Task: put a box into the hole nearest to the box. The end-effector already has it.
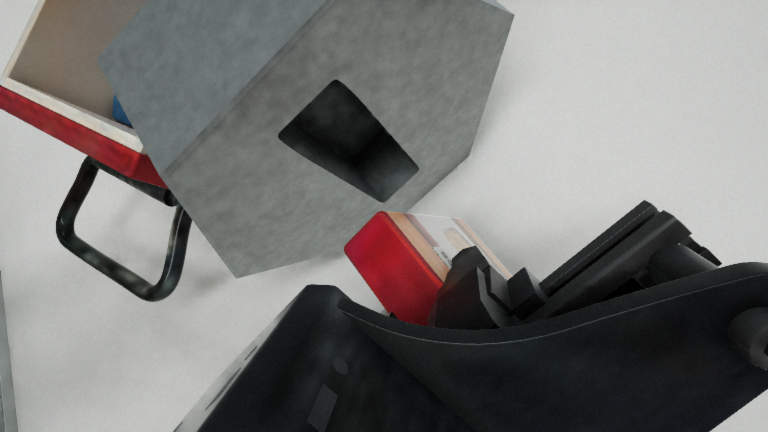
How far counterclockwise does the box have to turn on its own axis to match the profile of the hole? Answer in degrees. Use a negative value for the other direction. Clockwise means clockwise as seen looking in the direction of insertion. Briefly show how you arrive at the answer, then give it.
Across its leading end, its midline runs from (397, 244) to (429, 212)
Matched to the hole, that would run from (395, 244) to (431, 213)
So it's rolled about 11° counterclockwise
Answer: -11

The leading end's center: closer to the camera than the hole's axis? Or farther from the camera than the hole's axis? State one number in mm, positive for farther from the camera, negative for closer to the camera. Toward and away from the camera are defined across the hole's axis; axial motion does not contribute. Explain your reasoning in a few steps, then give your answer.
Leading end at (413, 229), hole at (366, 157)
Gap along the axis ≈ 25.6 mm
Pushed straight in, it lands at (371, 179)
Its miss has a component of 19.9 px farther from the camera
Scale that way ≈ 1.32 px/mm
Offset = 19.9 / 1.32 = 15.1 mm
Answer: 15.1

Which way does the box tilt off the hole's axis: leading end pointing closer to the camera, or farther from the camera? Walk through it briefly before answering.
If it were straight, the box would be seen about 73° from end-on
It's seen about 74° from end-on
Its rear end leans 74 - 73 = 1° farther from the camera, so its leading end points closer to the camera
Answer: closer

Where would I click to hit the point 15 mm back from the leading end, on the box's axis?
(440, 261)

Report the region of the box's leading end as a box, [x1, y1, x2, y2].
[339, 207, 460, 248]

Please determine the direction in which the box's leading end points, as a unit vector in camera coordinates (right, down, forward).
[-0.59, -0.73, 0.34]

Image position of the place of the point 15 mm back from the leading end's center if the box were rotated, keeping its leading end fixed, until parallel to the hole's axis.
(439, 261)
